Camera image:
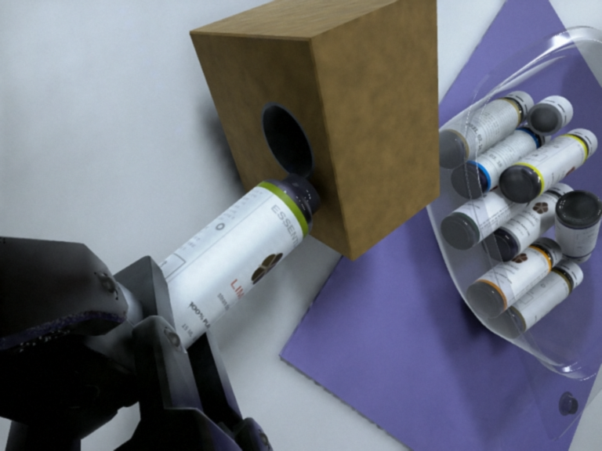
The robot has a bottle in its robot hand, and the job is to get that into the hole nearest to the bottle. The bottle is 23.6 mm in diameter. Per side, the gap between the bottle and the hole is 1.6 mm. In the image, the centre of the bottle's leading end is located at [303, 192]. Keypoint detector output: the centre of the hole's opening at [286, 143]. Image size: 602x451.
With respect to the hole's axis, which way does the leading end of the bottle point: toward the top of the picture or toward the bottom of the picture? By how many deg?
8 degrees up
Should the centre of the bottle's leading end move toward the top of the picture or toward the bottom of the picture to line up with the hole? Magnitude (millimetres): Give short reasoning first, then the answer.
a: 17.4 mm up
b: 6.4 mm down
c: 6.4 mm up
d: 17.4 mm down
Leading end at [303, 192], hole at [286, 143]
Gap along the axis ≈ 3.9 mm
Pushed straight in, it lands at [312, 186]
Its miss has a component of 50.7 px toward the bottom of the picture
Scale that way ≈ 2.91 px/mm
Offset = 50.7 / 2.91 = 17.4 mm
Answer: a
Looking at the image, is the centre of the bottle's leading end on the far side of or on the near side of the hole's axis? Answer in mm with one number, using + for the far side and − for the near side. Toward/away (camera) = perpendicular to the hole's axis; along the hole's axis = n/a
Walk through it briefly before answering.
Leading end at [303, 192], hole at [286, 143]
Gap along the axis ≈ 3.9 mm
Pushed straight in, it lands at [312, 186]
Its miss has a component of 0.7 px to the near side
Scale that way ≈ 1.34 px/mm
Offset = 0.7 / 1.34 = 0.5 mm
Answer: -0.5
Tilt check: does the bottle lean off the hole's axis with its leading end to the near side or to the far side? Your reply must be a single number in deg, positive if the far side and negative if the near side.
2
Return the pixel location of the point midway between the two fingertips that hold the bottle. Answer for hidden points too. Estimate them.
[152, 316]
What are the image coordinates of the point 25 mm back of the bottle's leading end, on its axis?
[251, 238]
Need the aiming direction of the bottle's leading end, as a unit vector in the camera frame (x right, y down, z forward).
[0.68, -0.62, 0.40]
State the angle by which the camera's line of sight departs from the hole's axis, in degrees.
62
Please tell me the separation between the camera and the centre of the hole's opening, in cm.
14.2 cm
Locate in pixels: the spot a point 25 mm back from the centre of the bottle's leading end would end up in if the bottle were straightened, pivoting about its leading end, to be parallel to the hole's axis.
[244, 229]
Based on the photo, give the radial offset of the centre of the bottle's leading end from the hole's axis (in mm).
17.4
